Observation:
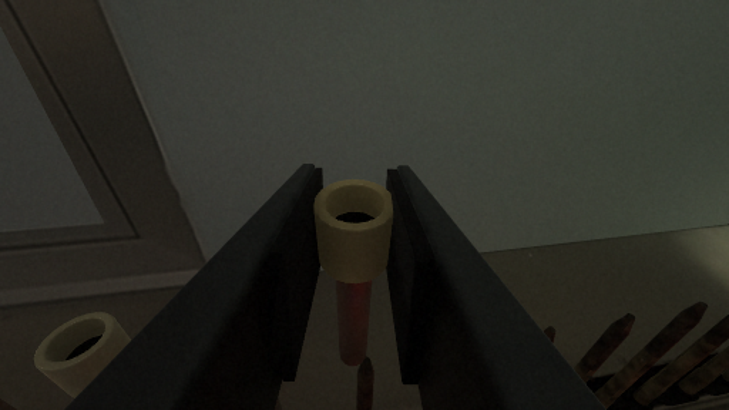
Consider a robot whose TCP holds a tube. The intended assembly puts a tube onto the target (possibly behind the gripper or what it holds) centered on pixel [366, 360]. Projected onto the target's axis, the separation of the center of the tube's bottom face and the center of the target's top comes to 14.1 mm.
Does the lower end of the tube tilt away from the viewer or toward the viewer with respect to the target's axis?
away
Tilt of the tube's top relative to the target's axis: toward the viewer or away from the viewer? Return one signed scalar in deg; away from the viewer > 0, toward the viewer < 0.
-5
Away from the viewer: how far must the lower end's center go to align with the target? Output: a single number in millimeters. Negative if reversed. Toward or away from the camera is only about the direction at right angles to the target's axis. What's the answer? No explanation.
4
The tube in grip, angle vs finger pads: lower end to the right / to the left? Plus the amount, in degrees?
0°
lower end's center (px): (353, 352)
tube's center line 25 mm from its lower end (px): (353, 323)
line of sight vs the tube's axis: 24°
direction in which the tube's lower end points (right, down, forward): [-0.03, 0.77, 0.63]
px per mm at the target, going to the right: 2.1
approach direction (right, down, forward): [-0.02, 0.83, 0.56]
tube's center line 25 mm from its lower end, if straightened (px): (352, 318)
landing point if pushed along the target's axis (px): (353, 368)
